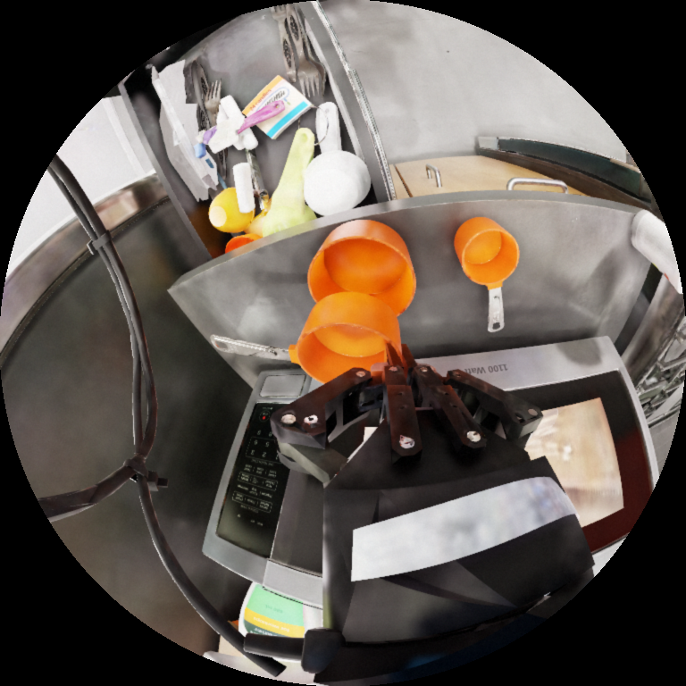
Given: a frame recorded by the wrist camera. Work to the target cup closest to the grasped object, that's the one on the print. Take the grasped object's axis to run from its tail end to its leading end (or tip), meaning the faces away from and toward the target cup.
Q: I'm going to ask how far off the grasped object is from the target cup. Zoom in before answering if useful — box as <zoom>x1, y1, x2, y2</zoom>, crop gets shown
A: <zoom>260, 200, 470, 410</zoom>
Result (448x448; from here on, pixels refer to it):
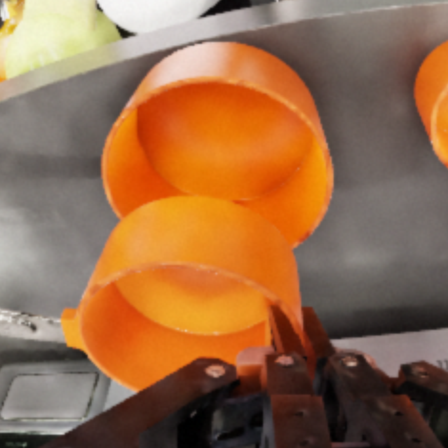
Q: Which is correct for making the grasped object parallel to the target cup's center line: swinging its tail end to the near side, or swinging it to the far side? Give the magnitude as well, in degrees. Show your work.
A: Leading end at [199, 272]
30 mm back along its center line: [189, 337]
If it were straight, that would be at [189, 337]
The difference has a component of 0.3 px to the near side
At about 1.88 px/mm, that's 0.3 / 1.88 = 0.2 mm
Its tail end leans asin(0.2 / 30) = 0° that way
=> 0°
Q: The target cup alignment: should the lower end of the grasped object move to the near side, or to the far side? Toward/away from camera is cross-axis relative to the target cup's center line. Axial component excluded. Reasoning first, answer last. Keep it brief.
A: Leading end at [199, 272], target cup at [215, 185]
Gap along the axis ≈ 28.2 mm
Pushed straight in, it lands at [207, 223]
Its miss has a component of 39.0 px to the far side
Scale that way ≈ 2.03 px/mm
Offset = 39.0 / 2.03 = 19.2 mm
=> near side
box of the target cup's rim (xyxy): [107, 84, 327, 265]
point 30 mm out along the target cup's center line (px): [207, 236]
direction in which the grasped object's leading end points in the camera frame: [0.14, -0.74, 0.66]
